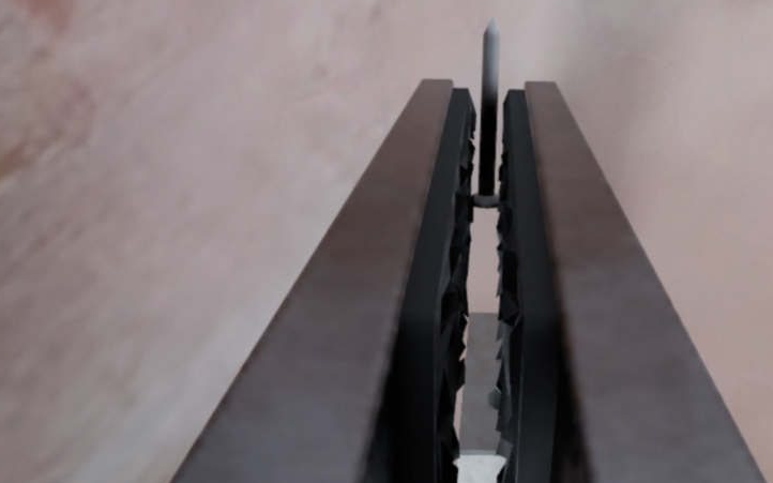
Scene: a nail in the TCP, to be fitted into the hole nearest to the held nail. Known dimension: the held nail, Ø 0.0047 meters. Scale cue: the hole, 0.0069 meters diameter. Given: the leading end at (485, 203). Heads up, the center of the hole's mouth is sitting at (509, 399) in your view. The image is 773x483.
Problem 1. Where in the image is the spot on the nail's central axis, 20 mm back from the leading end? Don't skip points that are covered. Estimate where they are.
(491, 47)
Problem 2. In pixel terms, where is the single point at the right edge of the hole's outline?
(532, 400)
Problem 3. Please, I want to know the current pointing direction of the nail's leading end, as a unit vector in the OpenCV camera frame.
[-0.03, 0.97, 0.23]
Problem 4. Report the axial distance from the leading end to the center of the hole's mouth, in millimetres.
32.2 mm
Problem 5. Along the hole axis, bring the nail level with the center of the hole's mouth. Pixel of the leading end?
(481, 422)
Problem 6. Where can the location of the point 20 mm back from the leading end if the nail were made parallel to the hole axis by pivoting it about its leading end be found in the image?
(488, 47)
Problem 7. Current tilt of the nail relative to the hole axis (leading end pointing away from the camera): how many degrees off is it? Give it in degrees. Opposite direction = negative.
-0.3
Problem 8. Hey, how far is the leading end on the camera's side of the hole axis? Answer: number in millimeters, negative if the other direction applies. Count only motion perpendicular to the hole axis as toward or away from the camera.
6.2
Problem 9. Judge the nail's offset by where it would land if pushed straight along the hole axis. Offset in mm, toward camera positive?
6.2 mm
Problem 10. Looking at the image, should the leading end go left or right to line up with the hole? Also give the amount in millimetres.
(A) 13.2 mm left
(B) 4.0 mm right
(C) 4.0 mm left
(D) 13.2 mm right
B
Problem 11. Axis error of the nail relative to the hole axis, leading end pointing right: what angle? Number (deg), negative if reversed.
-0.9
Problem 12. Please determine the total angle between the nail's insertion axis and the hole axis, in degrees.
1.0°
